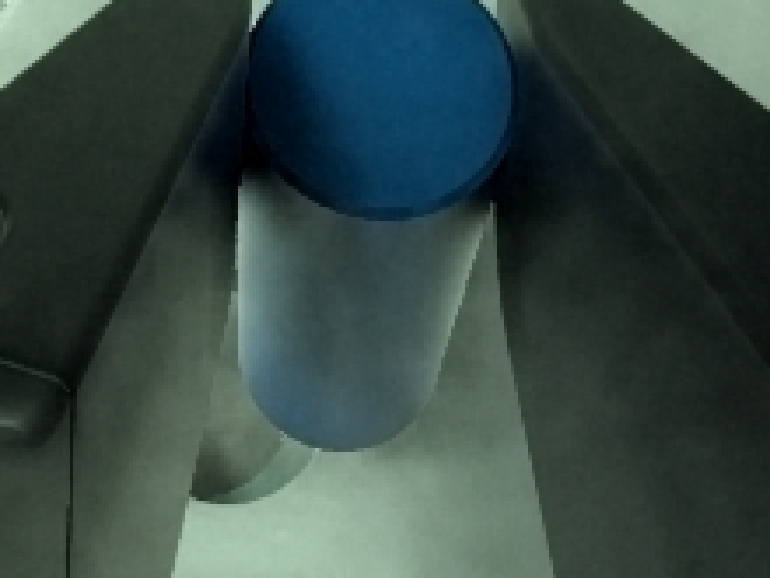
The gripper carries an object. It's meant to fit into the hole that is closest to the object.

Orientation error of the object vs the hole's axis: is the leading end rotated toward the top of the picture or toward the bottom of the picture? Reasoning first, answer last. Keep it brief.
Leading end at (338, 345)
30 mm back along its center line: (360, 204)
If it were straight, that would be at (457, 320)
The difference has a component of 117.3 px toward the top of the picture
At about 16.61 px/mm, that's 117.3 / 16.61 = 7.1 mm
Its rear end leans asin(7.1 / 30) = 14° that way, so its leading end points toward the bottom of the picture
Final answer: Down
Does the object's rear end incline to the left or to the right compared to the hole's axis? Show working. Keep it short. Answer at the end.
Leading end at (338, 345)
30 mm back along its center line: (360, 204)
If it were straight, that would be at (457, 320)
The difference has a component of 86.5 px to the left
At about 15.14 px/mm, that's 86.5 / 15.14 = 5.7 mm
Its rear end leans asin(5.7 / 30) = 11° that way, so its leading end points to the right
Final answer: Left
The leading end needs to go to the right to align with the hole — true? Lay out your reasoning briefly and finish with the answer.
Leading end at (338, 345), hole at (229, 383)
Gap along the axis ≈ 3.0 mm
Pushed straight in, it lands at (328, 347)
Its miss has a component of 99.3 px to the right
Scale that way ≈ 12.38 px/mm
Offset = 99.3 / 12.38 = 8.0 mm
Final answer: No
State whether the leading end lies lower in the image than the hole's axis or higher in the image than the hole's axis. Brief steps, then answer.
Leading end at (338, 345), hole at (229, 383)
Gap along the axis ≈ 3.0 mm
Pushed straight in, it lands at (328, 347)
Its miss has a component of 36.2 px toward the top of the picture
Scale that way ≈ 13.71 px/mm
Offset = 36.2 / 13.71 = 2.6 mm
Final answer: Higher
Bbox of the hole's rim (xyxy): [122, 269, 333, 503]
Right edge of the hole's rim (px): (334, 384)
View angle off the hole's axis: 11°
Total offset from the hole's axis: 8.4 mm
